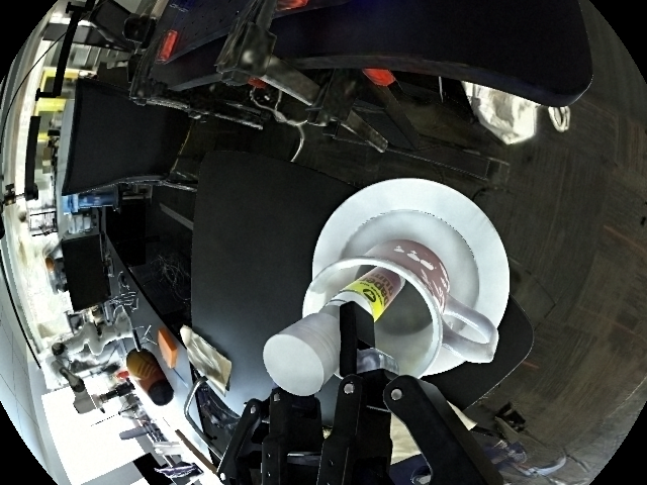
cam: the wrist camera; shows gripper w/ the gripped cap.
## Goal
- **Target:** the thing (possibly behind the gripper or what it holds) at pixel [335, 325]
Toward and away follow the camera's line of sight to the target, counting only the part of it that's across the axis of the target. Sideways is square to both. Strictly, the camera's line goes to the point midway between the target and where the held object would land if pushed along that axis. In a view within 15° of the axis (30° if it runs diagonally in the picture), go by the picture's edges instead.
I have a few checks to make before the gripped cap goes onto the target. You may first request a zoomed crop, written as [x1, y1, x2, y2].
[250, 270, 370, 390]
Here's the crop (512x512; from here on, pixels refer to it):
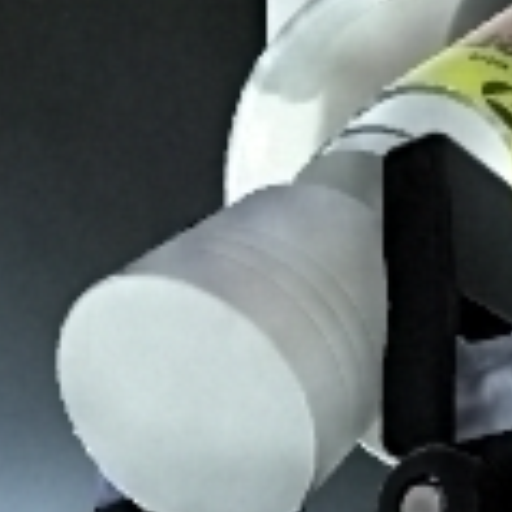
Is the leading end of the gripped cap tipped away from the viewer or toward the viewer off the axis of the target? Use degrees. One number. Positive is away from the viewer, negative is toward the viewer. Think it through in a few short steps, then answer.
If it were straight, the gripped cap would be seen about 42° from end-on
It's seen about 36° from end-on
Its back end leans 42 - 36 = 6° toward the viewer, so its leading end points away from the viewer
Answer: 6
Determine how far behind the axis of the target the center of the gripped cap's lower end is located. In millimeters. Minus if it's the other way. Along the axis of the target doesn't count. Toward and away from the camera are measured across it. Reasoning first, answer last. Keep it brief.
Leading end at (313, 300), target at (363, 239)
Gap along the axis ≈ 12.0 mm
Pushed straight on, it lands at (361, 259)
Its miss has a component of 15.2 px away from the viewer
Scale that way ≈ 6.09 px/mm
Offset = 15.2 / 6.09 = 2.5 mm
Answer: 2.5
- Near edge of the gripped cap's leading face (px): (396, 230)
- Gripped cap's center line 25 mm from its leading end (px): (202, 392)
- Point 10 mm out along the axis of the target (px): (324, 272)
